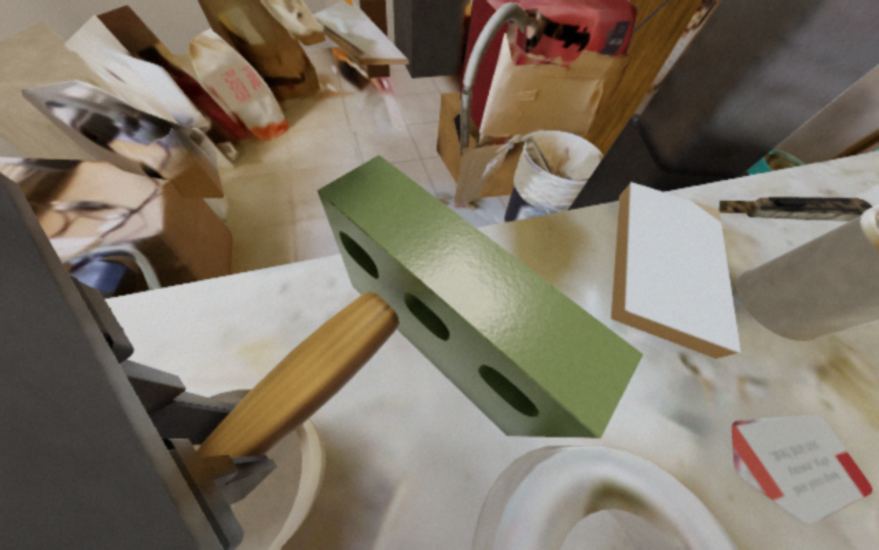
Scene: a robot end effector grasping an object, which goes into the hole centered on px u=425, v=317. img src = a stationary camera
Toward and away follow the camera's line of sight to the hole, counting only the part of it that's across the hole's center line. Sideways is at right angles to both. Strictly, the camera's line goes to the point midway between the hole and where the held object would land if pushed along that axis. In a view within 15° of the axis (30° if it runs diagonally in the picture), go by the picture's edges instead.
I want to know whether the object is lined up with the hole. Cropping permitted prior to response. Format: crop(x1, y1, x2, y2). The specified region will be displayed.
crop(220, 90, 610, 480)
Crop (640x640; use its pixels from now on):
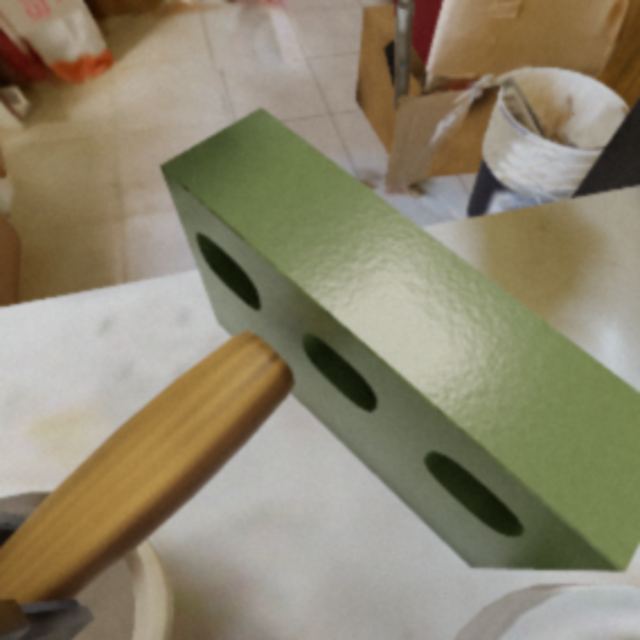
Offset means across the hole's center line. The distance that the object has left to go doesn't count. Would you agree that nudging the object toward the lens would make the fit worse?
No
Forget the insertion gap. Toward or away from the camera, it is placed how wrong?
Too far away from the camera
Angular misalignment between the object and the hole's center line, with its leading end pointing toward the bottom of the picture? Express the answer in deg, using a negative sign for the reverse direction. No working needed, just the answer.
-1.2
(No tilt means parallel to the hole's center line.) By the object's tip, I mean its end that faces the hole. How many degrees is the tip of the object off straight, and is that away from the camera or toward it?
4.3°, toward the camera
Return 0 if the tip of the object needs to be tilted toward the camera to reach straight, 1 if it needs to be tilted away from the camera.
1
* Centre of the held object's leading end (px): (273, 354)
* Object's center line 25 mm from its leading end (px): (212, 411)
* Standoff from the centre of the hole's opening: 0.0083 m
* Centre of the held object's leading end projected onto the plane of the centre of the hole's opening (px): (292, 338)
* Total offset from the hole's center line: 0.0212 m
